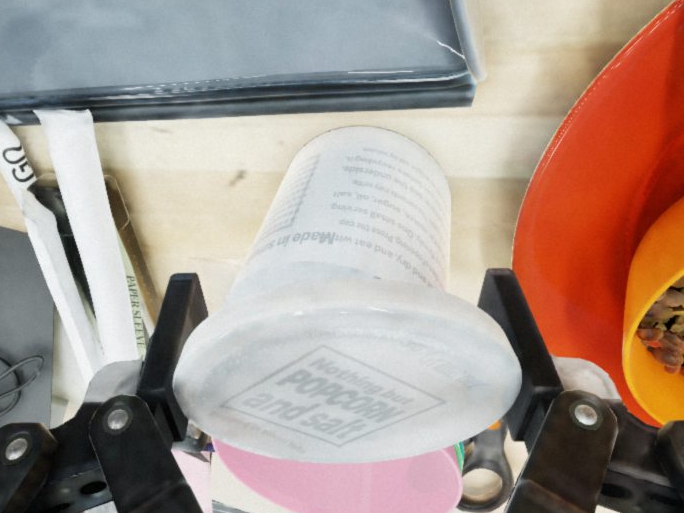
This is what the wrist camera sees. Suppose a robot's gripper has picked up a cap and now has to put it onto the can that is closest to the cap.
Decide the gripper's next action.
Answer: Tilt the cap's tail end 14 degrees left and 9 degrees closer to the camera, pivoting on its leading end. Shift the cap 5.5 mm left and 32.4 mm farther from the camera. Then slide it straight on.
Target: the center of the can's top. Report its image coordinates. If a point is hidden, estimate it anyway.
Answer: (328, 349)
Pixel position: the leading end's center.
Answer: (343, 374)
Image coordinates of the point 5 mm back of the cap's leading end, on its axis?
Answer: (344, 394)
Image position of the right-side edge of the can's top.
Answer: (443, 381)
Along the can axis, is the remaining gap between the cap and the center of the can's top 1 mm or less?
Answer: No
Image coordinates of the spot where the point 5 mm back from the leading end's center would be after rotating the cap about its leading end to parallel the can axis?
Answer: (339, 392)
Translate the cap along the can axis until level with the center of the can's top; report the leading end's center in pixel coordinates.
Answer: (363, 283)
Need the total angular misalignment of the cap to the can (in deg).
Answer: 17 degrees
